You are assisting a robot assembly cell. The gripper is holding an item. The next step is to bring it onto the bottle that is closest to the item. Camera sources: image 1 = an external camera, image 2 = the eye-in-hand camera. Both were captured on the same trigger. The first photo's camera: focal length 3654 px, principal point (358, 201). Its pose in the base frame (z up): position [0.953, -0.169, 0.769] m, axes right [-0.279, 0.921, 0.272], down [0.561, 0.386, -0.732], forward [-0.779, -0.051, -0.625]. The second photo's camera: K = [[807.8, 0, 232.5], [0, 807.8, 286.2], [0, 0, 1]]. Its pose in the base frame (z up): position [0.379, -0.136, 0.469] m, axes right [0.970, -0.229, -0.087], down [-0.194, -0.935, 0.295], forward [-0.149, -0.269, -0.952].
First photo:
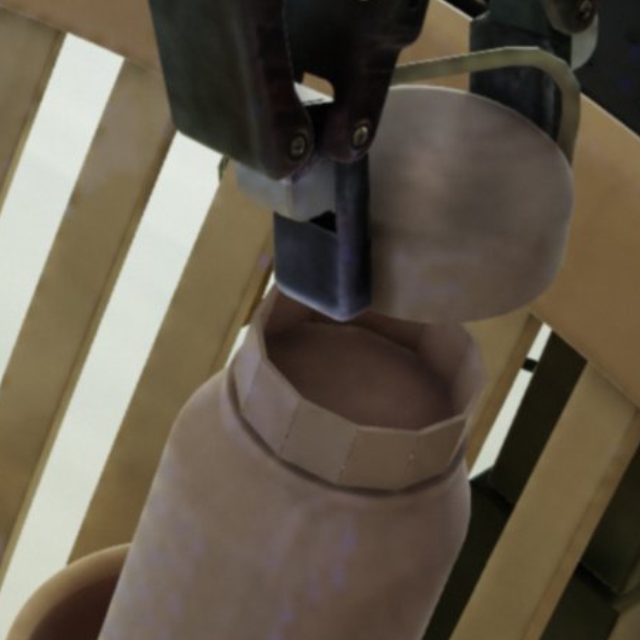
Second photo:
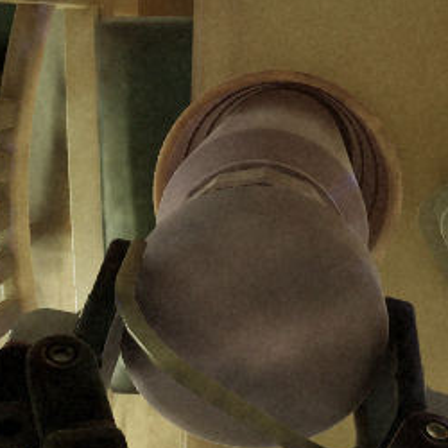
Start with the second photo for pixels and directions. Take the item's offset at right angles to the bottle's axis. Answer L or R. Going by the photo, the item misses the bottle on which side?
R

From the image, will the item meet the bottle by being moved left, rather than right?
Yes

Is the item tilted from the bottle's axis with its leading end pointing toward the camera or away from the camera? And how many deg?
toward, 9°

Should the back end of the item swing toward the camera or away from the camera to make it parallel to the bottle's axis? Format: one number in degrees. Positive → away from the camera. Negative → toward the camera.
-9

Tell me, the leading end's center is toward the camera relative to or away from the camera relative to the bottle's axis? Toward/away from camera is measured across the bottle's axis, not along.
toward

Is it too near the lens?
Yes

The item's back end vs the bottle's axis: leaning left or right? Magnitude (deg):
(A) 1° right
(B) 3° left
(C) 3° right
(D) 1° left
C

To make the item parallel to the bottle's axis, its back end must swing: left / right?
left
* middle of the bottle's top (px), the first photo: (371, 347)
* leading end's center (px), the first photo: (423, 235)
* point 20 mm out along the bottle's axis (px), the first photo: (397, 281)
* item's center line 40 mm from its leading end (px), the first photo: (448, 80)
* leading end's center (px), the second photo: (254, 303)
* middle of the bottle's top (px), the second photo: (252, 270)
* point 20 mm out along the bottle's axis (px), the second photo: (248, 292)
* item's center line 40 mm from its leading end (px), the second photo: (247, 401)
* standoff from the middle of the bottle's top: 36.9 mm
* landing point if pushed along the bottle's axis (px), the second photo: (262, 262)
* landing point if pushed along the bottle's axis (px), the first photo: (375, 359)

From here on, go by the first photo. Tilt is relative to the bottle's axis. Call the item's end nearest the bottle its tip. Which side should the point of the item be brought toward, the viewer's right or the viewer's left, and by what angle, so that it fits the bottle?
The viewer's left, 10°

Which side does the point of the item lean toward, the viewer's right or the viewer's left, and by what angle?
The viewer's right, 10°
